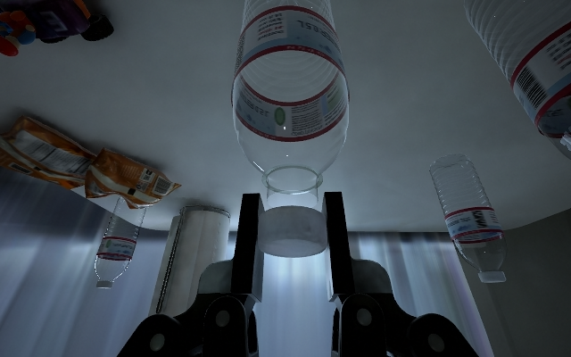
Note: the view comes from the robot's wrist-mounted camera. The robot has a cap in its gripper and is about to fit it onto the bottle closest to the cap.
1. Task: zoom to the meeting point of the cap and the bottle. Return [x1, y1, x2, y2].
[260, 150, 360, 250]
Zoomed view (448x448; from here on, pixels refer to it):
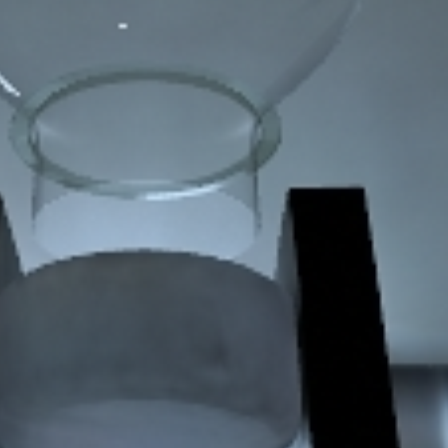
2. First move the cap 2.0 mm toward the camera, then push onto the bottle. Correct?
Not yet. That move goes the wrong way. Tilt the cap's back end 4° away from the camera, pivoting on its leading end. Shift the cap 2.0 mm away from the camera. Then push it straight on.
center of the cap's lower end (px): (144, 317)
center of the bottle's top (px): (145, 232)
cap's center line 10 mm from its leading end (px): (144, 425)
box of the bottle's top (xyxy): [32, 181, 260, 274]
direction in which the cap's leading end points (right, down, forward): [0.02, -0.83, 0.55]
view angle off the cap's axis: 67°
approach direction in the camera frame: [0.01, -0.87, 0.49]
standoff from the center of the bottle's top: 9.4 mm
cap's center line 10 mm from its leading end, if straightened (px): (144, 427)
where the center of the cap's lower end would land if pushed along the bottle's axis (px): (143, 223)
